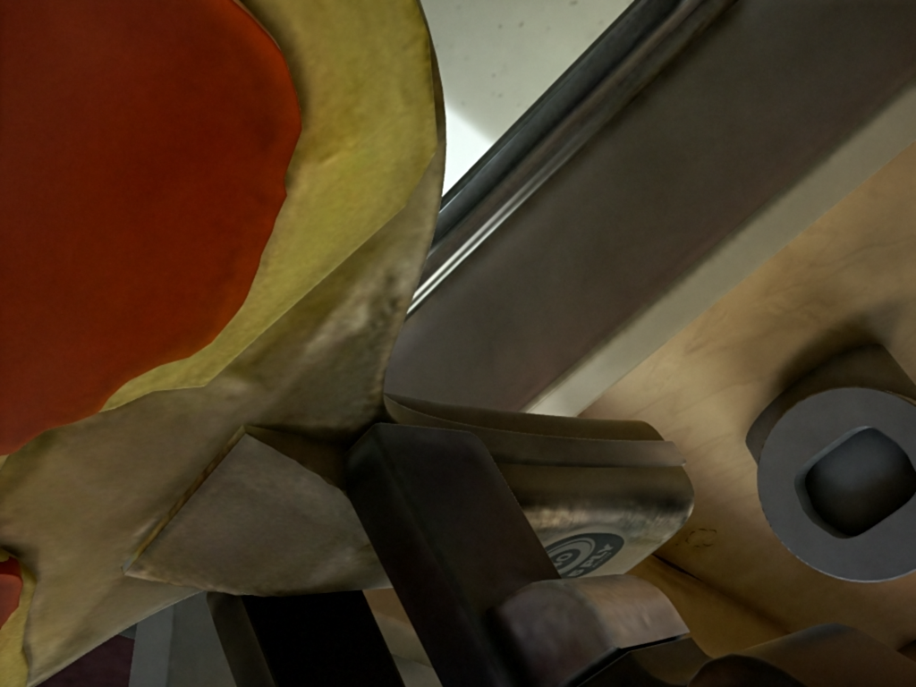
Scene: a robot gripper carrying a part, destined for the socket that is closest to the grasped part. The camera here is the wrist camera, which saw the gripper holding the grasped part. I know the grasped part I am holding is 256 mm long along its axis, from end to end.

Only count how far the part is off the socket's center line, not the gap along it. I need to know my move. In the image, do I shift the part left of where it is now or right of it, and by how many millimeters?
Right of it, 11 mm
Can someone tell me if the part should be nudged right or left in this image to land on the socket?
It should be nudged right.
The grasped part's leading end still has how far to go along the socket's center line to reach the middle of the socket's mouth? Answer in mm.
Hard to tell when looking along the axis: about 139 to 173 mm. A look from the side would help.
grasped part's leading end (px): (619, 502)
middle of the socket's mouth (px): (853, 482)
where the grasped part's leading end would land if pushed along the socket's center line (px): (817, 482)
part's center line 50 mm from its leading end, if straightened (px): (478, 516)
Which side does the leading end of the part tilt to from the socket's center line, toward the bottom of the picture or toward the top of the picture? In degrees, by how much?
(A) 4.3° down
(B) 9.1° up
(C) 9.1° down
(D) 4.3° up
A
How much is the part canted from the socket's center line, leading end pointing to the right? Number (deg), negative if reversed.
3.7
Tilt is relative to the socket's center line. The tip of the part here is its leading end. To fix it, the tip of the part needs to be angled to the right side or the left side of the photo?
It needs to be angled to the left side.
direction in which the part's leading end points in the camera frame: [0.64, 0.17, 0.75]
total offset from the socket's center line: 11 mm
